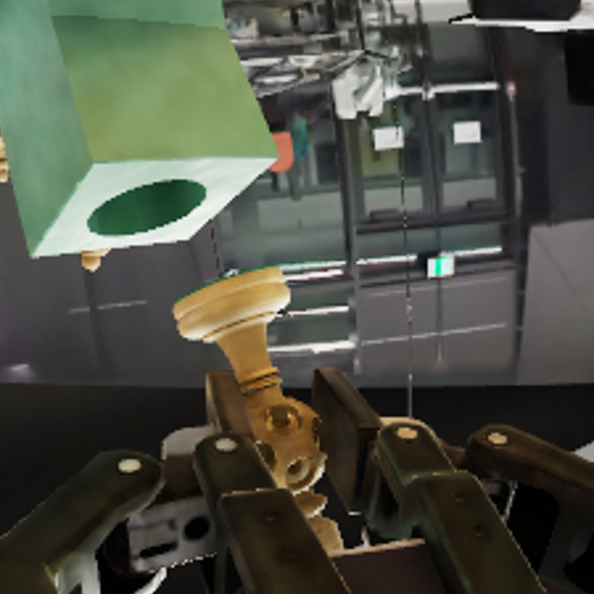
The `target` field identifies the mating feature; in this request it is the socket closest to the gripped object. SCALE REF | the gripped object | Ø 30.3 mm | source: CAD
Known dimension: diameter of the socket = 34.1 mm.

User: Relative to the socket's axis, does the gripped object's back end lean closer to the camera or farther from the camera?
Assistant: Farther
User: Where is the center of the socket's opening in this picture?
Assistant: [147, 210]
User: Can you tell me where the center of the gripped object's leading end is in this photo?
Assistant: [226, 285]
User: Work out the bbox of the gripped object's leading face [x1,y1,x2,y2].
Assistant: [171, 263, 279, 305]
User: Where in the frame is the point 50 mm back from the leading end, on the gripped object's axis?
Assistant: [286, 470]
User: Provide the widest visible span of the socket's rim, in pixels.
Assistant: 125 px
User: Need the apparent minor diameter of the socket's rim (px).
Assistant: 46 px
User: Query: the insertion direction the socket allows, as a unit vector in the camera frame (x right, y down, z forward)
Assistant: [-0.28, -0.94, 0.21]
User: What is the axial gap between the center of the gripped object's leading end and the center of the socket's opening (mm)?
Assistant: 26.9 mm
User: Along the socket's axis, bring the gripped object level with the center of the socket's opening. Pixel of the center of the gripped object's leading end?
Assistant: [195, 193]
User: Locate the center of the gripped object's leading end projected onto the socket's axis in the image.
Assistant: [176, 302]
